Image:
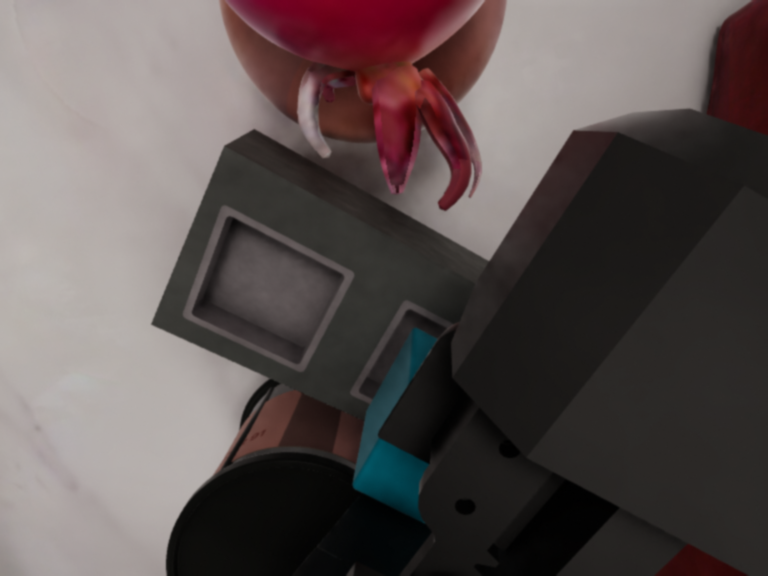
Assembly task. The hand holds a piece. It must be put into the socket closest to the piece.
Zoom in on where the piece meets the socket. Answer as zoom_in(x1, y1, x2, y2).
zoom_in(320, 280, 580, 540)
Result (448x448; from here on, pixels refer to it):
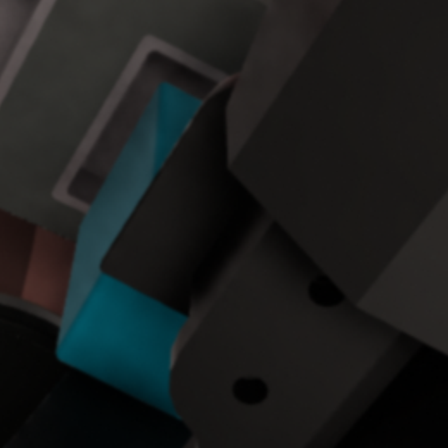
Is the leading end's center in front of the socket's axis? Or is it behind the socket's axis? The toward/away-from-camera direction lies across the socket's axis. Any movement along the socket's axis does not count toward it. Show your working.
Leading end at (204, 200), socket at (190, 166)
Gap along the axis ≈ 9.1 mm
Pushed straight in, it lands at (201, 173)
Its miss has a component of 8.7 px away from the viewer
Scale that way ≈ 3.68 px/mm
Offset = 8.7 / 3.68 = 2.4 mm
=> behind
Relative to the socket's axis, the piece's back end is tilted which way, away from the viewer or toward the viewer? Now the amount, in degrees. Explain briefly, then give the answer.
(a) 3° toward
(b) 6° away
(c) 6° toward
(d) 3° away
Leading end at (204, 200)
10 mm back along its center line: (205, 228)
If it were straight, that would be at (208, 232)
The difference has a component of 4.0 px toward the viewer
At about 3.89 px/mm, that's 4.0 / 3.89 = 1.0 mm
Its back end leans asin(1.0 / 10) = 6° that way, so its leading end points away from the viewer
=> c
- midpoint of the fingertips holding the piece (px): (210, 217)
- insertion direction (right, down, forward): [0.02, -0.44, 0.90]
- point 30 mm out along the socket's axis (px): (201, 263)
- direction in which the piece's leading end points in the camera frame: [0.09, -0.36, 0.93]
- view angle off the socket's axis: 37°
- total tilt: 7°
